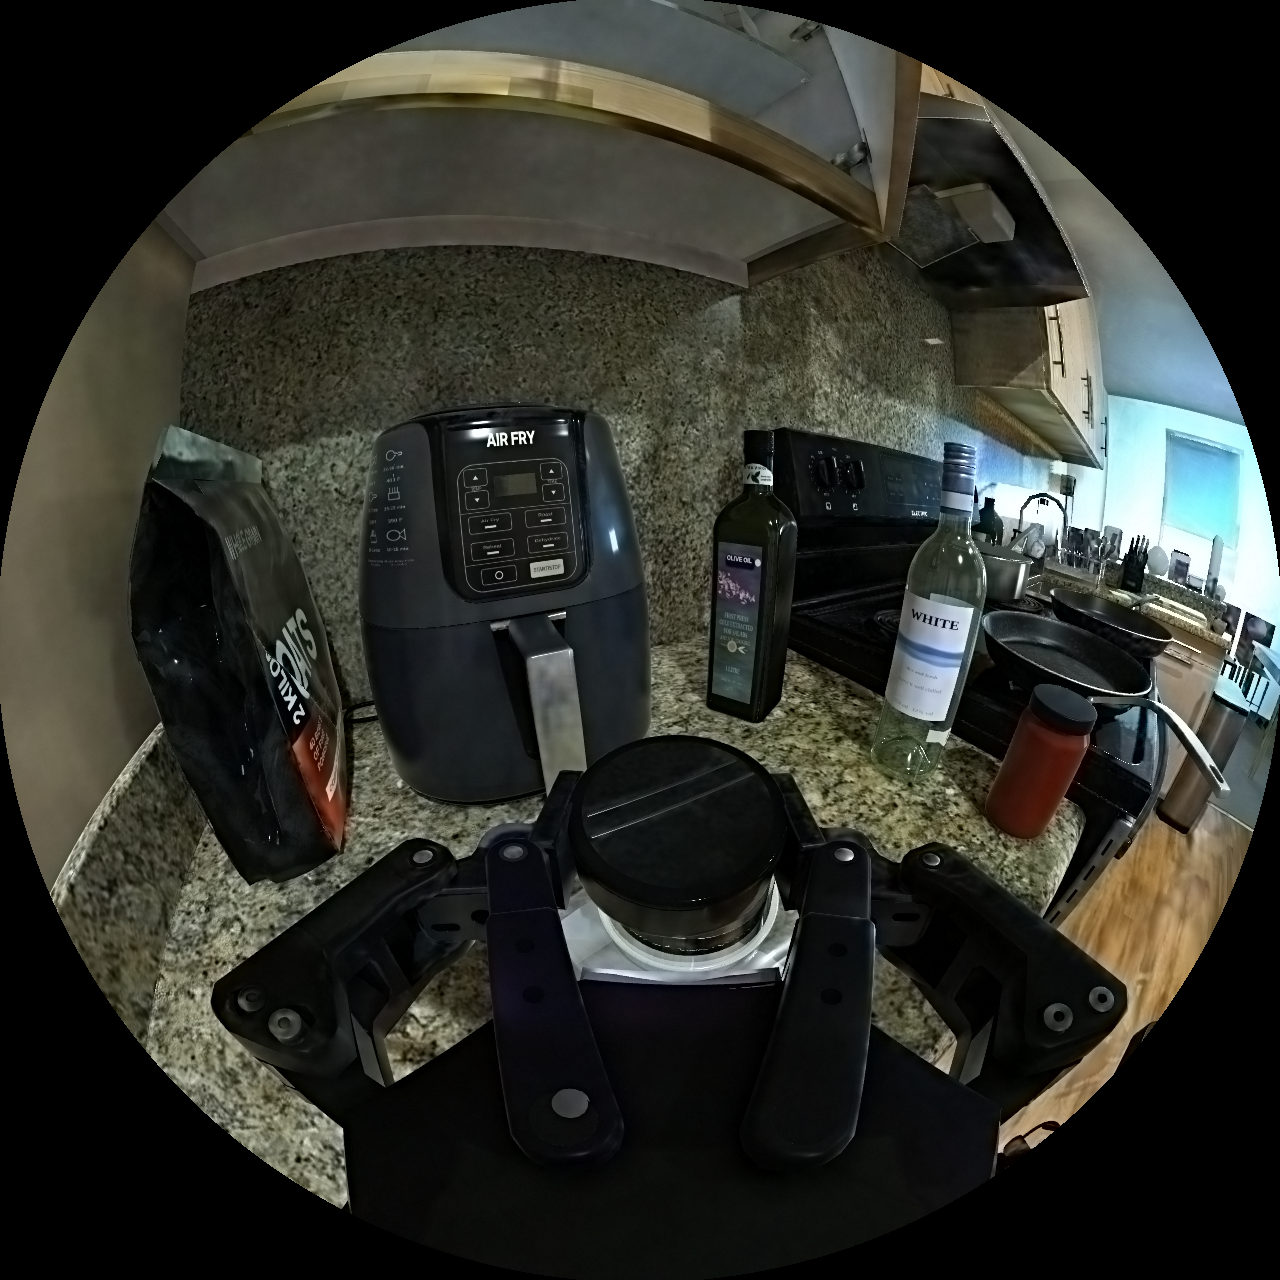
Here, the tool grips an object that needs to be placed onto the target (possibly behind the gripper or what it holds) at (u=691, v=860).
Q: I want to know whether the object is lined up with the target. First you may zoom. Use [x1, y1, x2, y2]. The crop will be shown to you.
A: [510, 710, 900, 1100]
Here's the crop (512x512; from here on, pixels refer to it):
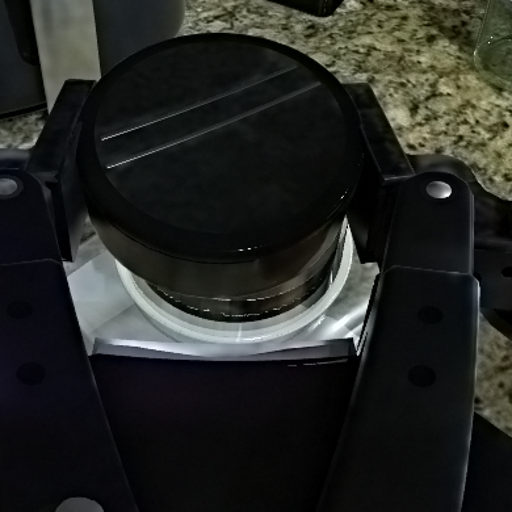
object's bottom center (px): (217, 182)
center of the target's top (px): (238, 197)
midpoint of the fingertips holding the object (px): (217, 110)
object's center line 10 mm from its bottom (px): (219, 154)
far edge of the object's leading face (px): (225, 89)
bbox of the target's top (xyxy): [124, 123, 350, 291]
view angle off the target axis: 40.0 degrees
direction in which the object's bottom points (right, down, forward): [0.02, 0.87, 0.49]
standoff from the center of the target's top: 5.4 mm
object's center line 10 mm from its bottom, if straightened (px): (218, 149)
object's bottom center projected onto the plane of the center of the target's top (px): (216, 198)
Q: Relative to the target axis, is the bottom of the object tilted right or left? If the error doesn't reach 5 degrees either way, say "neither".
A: neither
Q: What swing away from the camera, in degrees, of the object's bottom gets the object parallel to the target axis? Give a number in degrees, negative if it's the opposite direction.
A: -7.4
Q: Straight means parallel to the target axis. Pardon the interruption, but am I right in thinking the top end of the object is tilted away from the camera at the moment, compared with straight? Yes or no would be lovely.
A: No
